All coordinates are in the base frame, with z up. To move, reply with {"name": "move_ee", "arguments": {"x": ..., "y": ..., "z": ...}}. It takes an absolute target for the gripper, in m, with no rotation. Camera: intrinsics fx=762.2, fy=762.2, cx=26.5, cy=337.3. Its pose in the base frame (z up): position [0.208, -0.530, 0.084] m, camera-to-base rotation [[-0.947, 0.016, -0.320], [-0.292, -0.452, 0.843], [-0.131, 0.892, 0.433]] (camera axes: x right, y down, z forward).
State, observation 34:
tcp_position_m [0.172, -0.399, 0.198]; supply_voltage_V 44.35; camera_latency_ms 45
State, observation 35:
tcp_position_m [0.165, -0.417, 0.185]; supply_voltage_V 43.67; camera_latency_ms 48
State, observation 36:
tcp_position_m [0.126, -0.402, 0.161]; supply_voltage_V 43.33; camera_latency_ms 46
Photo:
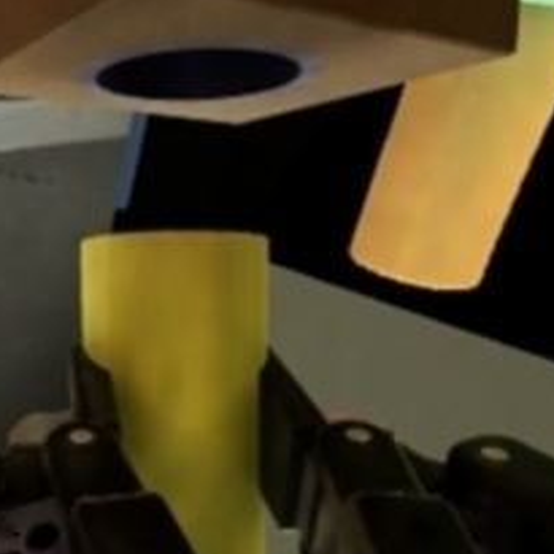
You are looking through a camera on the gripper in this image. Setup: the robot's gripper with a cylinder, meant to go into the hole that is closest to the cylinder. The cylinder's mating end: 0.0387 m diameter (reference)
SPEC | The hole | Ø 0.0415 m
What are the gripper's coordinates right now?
[0.126, -0.402, 0.161]
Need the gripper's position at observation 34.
[0.172, -0.399, 0.198]
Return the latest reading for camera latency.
46 ms
